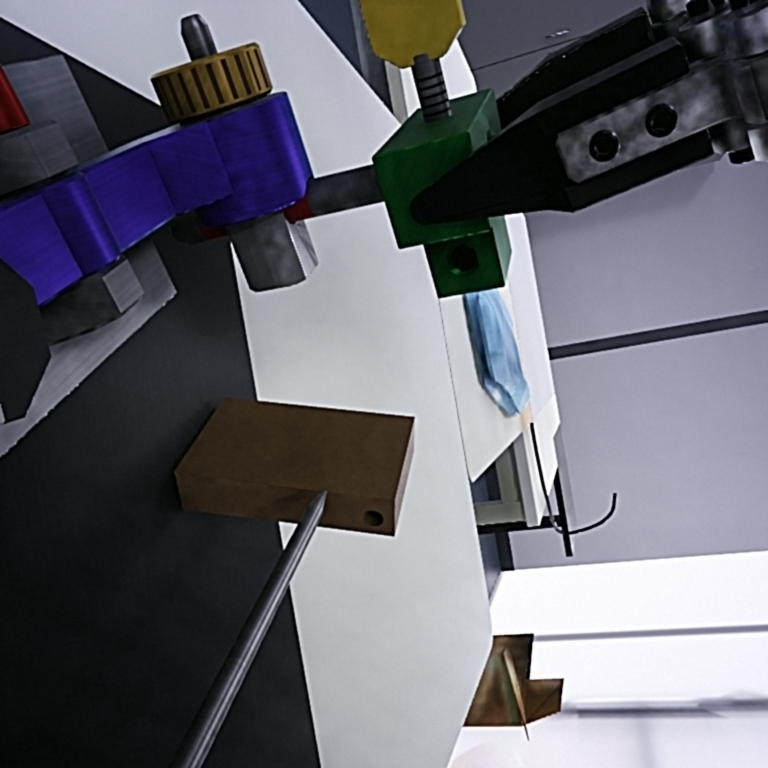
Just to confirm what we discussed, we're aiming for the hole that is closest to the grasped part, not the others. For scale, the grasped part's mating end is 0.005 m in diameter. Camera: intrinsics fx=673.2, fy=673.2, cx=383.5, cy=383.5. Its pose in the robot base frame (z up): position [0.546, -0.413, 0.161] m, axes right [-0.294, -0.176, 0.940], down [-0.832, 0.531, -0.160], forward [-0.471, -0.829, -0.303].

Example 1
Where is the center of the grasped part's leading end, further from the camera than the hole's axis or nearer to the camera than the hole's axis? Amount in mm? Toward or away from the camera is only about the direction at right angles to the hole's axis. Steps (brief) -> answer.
Leading end at [324, 491], hole at [372, 518]
Gap along the axis ≈ 7.8 mm
Pushed straight in, it lands at [330, 474]
Its miss has a component of 29.0 px nearer to the camera
Scale that way ≈ 2.36 px/mm
Offset = 29.0 / 2.36 = 12.3 mm
Answer: nearer, 12.3 mm

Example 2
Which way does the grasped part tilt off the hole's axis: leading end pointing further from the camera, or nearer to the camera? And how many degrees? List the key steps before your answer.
Leading end at [324, 491]
50 mm back along its center line: [266, 605]
If it were straight, that would be at [271, 633]
The difference has a component of 22.1 px nearer to the camera
At about 2.66 px/mm, that's 22.1 / 2.66 = 8.3 mm
Its back end leans asin(8.3 / 50) = 10° that way, so its leading end points further from the camera
Answer: further, 10 degrees

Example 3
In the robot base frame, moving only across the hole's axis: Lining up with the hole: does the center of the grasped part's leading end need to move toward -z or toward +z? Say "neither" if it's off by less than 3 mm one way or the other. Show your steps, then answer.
Move to the right ≈ 16.6 mm, along [-0.53, 0.00, 0.85]
Move further from the camera ≈ 12.3 mm, along [-0.85, 0.00, -0.53]
z: 16.6 × 0.85 + 12.3 × -0.53 = 7.6 mm
Answer: +z

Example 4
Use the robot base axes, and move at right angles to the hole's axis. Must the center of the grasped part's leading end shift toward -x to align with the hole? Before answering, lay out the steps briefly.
Move to the right ≈ 16.6 mm, along [-0.53, 0.00, 0.85]
Move further from the camera ≈ 12.3 mm, along [-0.85, 0.00, -0.53]
x: 16.6 × -0.53 + 12.3 × -0.85 = -19.3 mm
Answer: yes

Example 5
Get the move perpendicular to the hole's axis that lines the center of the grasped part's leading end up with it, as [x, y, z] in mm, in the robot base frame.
[-19.2, 0.0, 7.5]

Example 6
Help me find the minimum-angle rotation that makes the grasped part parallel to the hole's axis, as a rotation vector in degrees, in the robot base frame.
[-2, 0, 10]

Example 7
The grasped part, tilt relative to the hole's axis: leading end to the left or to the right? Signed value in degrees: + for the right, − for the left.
3

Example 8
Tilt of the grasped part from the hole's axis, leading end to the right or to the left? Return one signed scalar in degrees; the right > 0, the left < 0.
3

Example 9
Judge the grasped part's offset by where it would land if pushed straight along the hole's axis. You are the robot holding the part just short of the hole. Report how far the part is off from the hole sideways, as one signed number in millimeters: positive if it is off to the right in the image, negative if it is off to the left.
-16.6 mm

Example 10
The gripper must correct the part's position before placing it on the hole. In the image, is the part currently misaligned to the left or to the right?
To the left
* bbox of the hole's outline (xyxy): [362, 510, 383, 526]
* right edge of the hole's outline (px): [383, 521]
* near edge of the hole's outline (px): [375, 511]
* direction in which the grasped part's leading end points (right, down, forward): [0.18, -0.38, 0.91]
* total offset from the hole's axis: 20.6 mm
